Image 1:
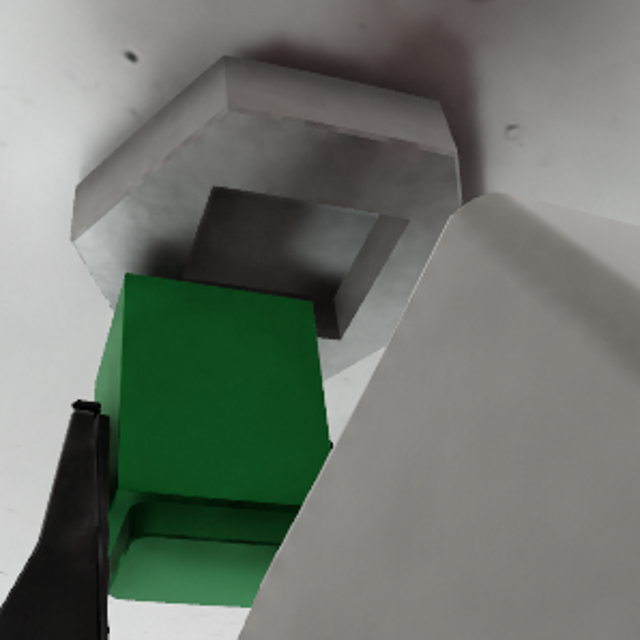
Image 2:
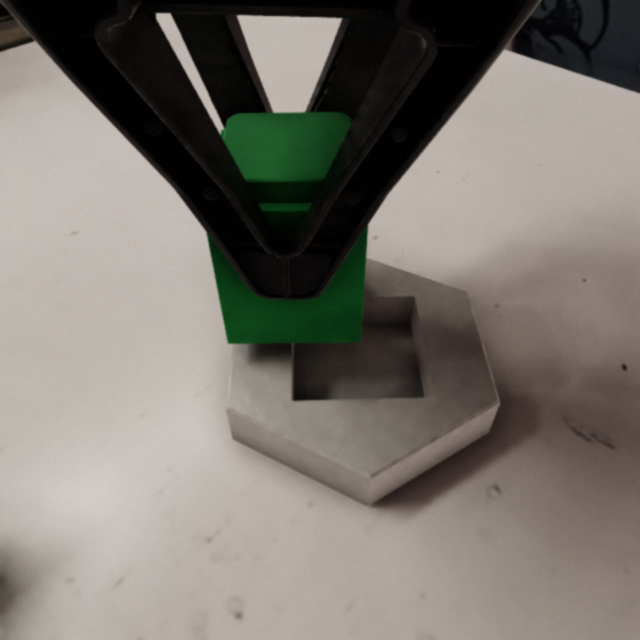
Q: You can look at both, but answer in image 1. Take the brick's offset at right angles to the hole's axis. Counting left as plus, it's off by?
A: 15.7 mm
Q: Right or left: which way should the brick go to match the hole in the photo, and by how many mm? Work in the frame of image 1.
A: Right, 15.7 mm
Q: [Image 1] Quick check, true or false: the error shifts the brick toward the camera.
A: False
